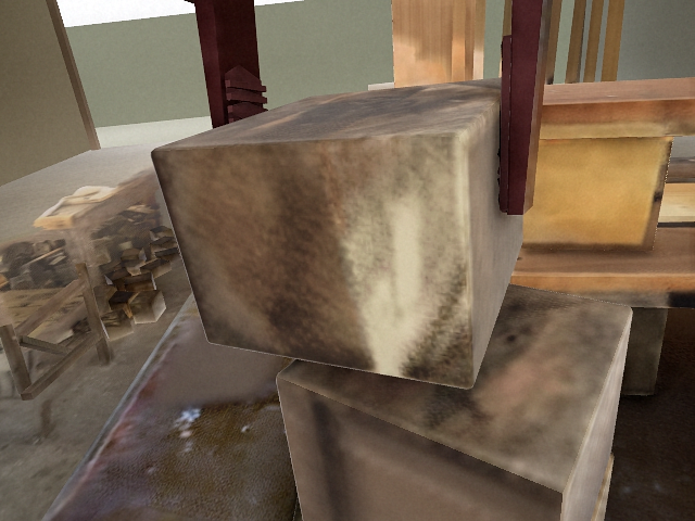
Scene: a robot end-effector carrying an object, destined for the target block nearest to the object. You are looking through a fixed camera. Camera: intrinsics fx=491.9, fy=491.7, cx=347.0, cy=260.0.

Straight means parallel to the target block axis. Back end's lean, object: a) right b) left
b
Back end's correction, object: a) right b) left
a
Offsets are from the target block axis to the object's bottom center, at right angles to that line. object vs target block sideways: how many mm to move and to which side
26.1 mm, right
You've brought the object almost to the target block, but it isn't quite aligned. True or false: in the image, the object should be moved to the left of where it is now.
False
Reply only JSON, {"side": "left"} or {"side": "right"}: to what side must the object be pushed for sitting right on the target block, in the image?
{"side": "right"}
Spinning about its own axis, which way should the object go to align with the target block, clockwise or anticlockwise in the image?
It should go clockwise.
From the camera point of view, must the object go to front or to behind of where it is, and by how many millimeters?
To front, 21.2 mm
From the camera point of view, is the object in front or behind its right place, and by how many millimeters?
Behind, 21.2 mm
